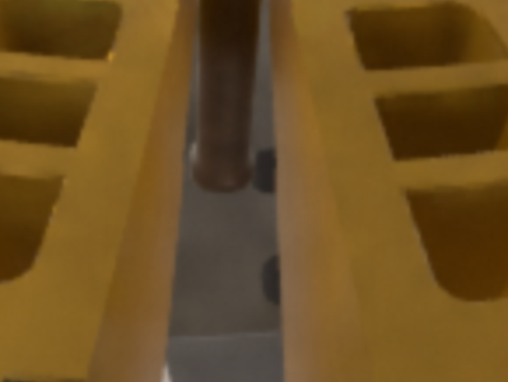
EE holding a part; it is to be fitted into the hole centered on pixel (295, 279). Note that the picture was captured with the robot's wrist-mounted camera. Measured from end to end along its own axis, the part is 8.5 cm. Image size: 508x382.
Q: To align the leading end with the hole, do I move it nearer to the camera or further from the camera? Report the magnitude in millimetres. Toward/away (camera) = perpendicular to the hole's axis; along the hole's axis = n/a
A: 1.0 mm nearer
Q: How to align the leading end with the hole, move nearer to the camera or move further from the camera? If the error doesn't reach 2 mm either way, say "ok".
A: ok
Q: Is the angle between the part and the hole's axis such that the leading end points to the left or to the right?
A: left
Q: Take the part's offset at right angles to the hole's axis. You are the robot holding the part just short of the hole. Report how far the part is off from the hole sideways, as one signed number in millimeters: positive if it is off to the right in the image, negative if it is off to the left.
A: -9.8 mm
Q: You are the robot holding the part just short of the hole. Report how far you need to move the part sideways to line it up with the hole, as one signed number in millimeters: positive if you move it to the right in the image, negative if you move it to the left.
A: +9.8 mm
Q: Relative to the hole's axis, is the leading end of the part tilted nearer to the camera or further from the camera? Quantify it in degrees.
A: 0 degrees
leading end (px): (222, 172)
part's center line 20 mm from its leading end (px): (226, 78)
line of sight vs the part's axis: 35 degrees
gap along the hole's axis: 30.3 mm
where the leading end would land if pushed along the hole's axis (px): (229, 275)
